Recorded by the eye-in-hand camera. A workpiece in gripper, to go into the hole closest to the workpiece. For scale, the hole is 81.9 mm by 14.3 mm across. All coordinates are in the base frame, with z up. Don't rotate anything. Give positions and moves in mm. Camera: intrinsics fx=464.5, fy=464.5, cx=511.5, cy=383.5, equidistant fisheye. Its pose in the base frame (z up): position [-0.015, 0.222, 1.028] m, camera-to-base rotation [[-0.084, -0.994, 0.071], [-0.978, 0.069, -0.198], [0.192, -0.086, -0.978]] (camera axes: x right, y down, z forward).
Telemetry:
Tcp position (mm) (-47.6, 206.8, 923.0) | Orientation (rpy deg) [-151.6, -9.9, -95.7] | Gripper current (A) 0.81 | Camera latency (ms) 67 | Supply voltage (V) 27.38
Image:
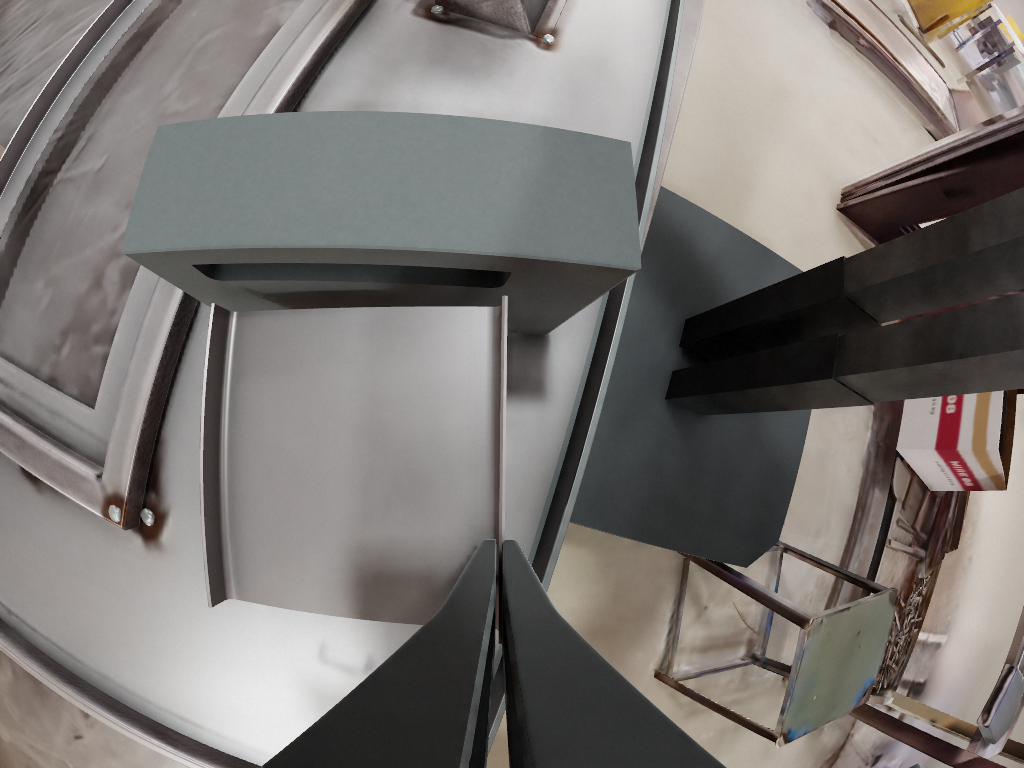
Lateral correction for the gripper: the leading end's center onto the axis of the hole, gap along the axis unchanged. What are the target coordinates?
(-47.4, 208.3, 923.6)
